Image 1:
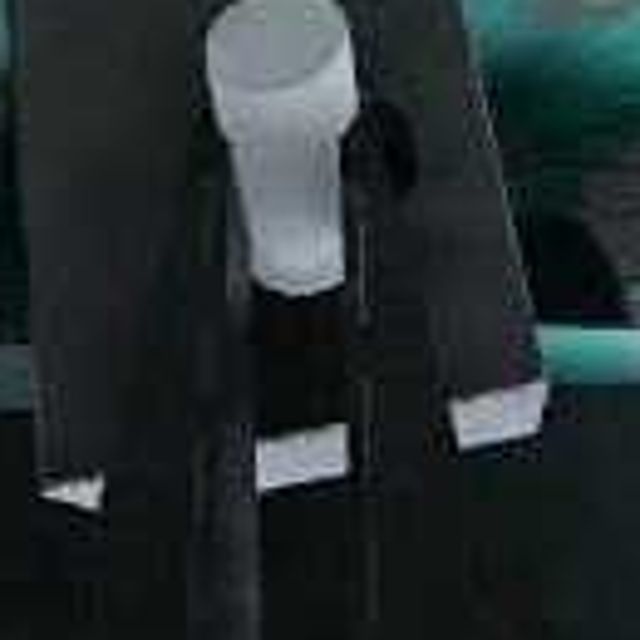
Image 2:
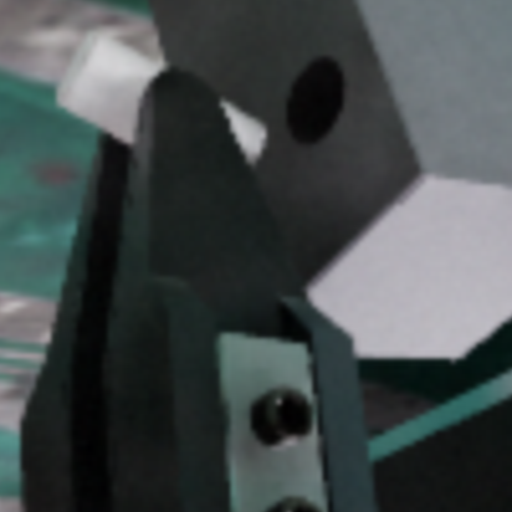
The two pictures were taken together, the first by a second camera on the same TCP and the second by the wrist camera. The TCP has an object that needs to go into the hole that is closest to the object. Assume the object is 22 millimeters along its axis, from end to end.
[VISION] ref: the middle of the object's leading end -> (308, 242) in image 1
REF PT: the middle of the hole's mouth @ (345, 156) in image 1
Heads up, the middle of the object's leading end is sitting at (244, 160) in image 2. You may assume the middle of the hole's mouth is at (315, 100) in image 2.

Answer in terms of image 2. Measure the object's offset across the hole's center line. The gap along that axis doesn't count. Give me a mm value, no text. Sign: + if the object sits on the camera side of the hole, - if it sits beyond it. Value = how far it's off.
2.6
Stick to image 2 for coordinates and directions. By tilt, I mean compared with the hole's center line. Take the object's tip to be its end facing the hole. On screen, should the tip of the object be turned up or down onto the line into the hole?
up
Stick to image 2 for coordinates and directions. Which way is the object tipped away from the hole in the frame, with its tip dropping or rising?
dropping
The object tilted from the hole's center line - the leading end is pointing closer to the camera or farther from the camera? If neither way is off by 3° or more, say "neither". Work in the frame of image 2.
Closer
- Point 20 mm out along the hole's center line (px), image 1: (326, 90)
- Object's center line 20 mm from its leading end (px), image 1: (263, 57)
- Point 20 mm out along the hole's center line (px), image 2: (170, 75)
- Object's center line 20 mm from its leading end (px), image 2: (88, 79)
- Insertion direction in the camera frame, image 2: [0.84, 0.12, 0.53]
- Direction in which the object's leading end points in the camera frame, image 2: [0.86, 0.44, 0.25]
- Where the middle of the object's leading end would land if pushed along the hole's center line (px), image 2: (317, 171)
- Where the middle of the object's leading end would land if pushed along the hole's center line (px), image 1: (320, 267)
